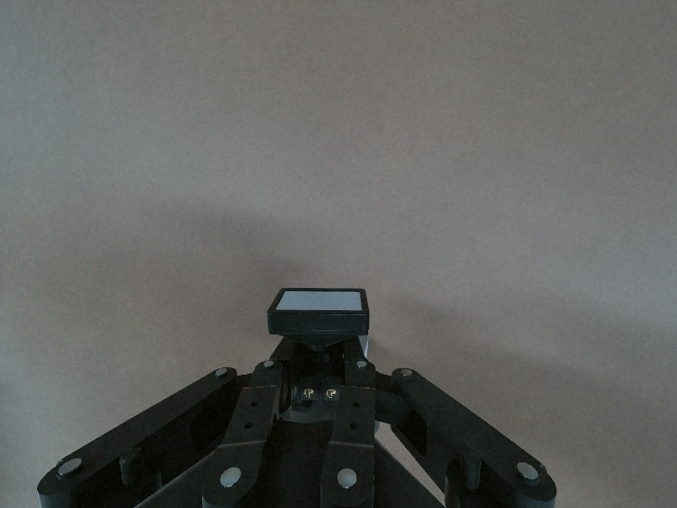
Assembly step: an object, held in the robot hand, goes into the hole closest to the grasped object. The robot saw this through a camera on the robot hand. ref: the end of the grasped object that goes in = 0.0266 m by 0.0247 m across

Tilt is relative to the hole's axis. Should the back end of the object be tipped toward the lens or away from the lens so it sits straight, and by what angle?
Away from the lens, 12°
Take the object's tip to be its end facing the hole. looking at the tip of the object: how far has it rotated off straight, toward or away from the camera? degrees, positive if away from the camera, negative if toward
+12°
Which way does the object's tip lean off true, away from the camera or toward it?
Away
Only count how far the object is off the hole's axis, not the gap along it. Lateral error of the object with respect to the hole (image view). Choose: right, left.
Right
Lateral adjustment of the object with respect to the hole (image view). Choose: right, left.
Left
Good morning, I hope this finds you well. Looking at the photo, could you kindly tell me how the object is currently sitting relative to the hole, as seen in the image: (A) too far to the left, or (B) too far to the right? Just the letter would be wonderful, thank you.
B
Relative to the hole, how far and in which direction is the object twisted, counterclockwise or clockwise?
It's twisted 11° counterclockwise.
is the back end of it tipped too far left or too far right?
left
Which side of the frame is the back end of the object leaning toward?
Left
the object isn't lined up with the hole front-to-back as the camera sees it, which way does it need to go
back, away from the camera
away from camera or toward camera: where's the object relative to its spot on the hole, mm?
toward camera, 2.0 mm
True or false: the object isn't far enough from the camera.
True
